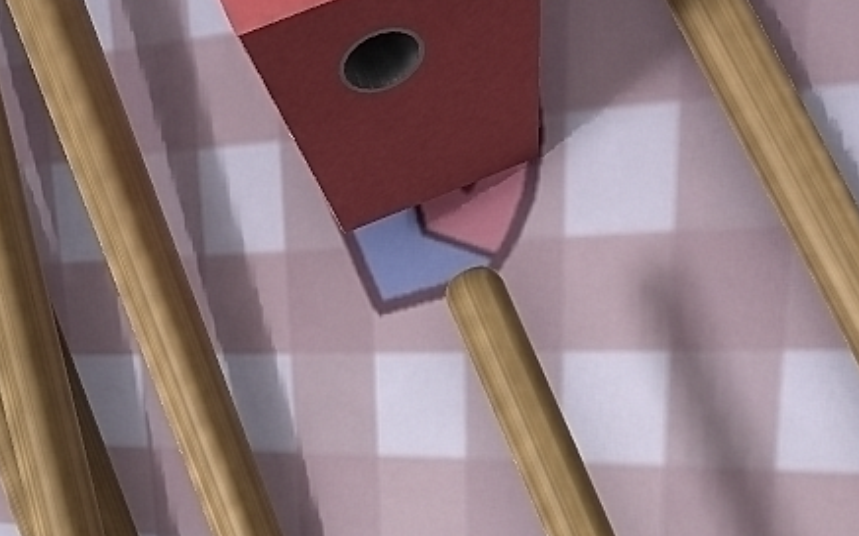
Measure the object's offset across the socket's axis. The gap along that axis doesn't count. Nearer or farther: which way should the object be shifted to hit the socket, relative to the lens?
Nearer
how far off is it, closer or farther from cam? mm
farther, 3.3 mm
